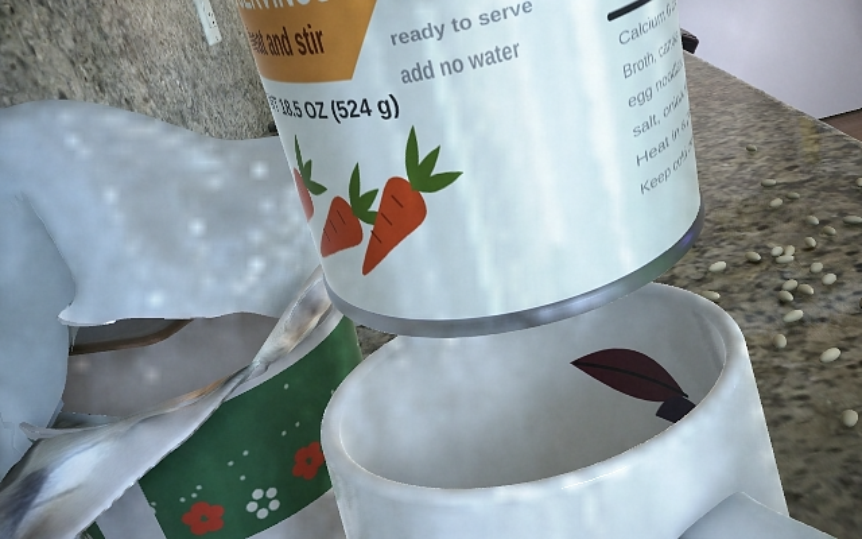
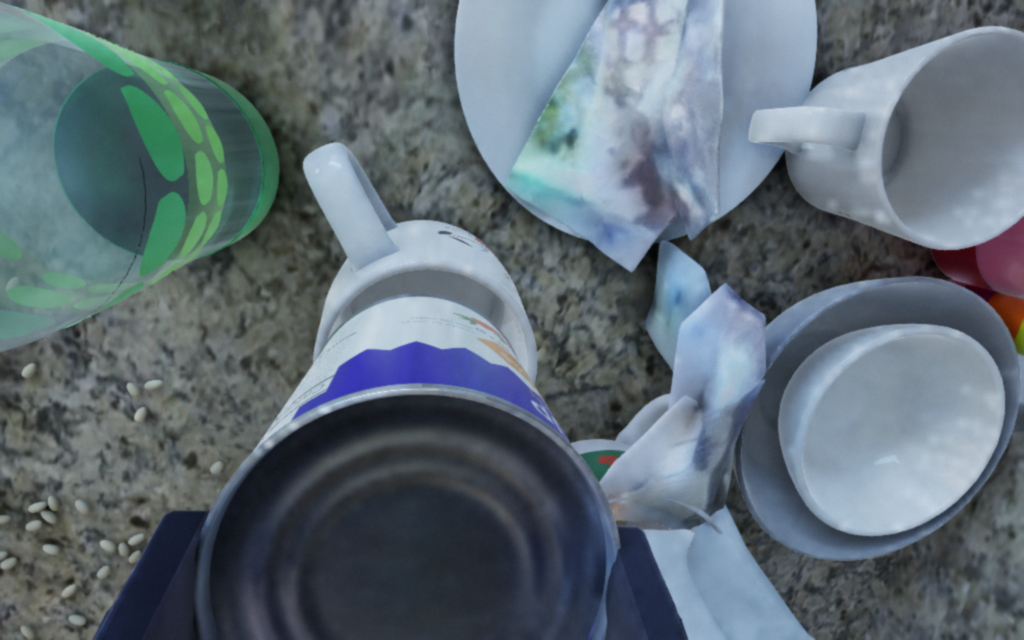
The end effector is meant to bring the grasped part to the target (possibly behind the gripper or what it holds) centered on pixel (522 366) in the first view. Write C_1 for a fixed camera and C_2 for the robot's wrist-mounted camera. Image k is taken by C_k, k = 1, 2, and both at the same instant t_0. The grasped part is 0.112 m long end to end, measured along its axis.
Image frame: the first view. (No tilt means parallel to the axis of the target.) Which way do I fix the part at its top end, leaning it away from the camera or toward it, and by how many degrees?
Away from the camera, 5.7°

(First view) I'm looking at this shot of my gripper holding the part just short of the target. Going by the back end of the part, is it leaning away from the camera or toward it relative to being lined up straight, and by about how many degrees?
Toward the camera, 5.7°

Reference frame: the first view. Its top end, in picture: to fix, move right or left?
left

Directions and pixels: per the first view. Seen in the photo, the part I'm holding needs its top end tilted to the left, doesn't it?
Yes

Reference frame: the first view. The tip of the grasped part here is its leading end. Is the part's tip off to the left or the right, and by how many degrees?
The left, 1.6°

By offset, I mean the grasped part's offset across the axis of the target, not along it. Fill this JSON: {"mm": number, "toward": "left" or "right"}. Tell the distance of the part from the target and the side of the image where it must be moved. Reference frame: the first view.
{"mm": 3.9, "toward": "left"}

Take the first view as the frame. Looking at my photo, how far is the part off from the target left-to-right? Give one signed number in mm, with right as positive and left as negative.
+3.9 mm

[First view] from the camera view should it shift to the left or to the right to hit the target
to the left
